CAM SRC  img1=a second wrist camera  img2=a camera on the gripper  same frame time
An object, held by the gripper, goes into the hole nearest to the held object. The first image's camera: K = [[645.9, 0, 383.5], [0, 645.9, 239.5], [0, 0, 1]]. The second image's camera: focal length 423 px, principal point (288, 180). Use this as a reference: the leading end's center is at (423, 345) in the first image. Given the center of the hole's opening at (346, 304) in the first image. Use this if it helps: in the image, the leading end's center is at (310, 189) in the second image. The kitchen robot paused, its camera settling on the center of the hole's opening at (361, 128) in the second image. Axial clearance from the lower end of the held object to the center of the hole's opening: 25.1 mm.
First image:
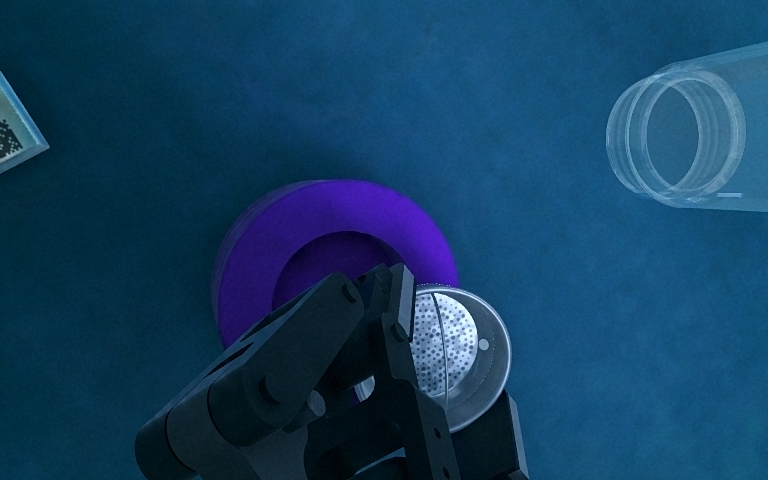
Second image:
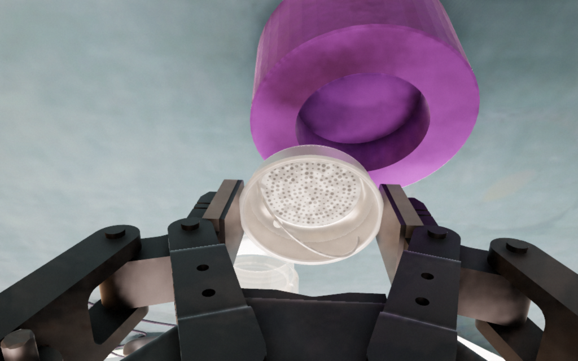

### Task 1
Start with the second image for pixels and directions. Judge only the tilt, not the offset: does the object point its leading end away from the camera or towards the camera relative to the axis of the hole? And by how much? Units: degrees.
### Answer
away, 12°

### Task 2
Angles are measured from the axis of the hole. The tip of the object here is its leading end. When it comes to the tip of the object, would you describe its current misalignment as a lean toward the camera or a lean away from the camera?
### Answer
Away

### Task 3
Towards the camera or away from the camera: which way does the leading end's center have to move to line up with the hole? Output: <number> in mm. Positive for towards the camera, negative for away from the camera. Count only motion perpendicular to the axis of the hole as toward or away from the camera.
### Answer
6

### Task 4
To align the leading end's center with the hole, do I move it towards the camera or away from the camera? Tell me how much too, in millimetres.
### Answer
towards, 6 mm

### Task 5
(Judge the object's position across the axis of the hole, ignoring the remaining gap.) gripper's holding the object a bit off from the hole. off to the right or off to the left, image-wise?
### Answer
to the left

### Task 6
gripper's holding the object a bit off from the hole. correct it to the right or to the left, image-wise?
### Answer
to the right

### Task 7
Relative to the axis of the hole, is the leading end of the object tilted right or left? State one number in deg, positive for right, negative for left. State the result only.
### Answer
0

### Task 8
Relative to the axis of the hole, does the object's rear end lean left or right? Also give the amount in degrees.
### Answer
0°

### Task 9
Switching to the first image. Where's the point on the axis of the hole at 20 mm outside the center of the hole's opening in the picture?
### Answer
(361, 315)

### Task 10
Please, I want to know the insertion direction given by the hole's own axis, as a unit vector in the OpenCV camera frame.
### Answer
[-0.31, -0.09, 0.95]

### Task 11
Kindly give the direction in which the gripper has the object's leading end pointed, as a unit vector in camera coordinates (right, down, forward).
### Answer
[-0.17, -0.24, 0.96]

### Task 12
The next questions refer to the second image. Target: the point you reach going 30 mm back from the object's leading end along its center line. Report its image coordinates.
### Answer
(310, 247)

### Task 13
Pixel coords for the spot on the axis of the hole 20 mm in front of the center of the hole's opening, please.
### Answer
(366, 164)

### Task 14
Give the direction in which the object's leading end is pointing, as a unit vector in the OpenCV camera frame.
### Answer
[0.04, -0.61, 0.79]

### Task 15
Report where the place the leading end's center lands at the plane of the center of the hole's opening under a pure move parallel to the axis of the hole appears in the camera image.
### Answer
(309, 143)

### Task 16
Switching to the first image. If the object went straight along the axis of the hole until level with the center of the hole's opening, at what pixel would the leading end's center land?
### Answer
(398, 329)
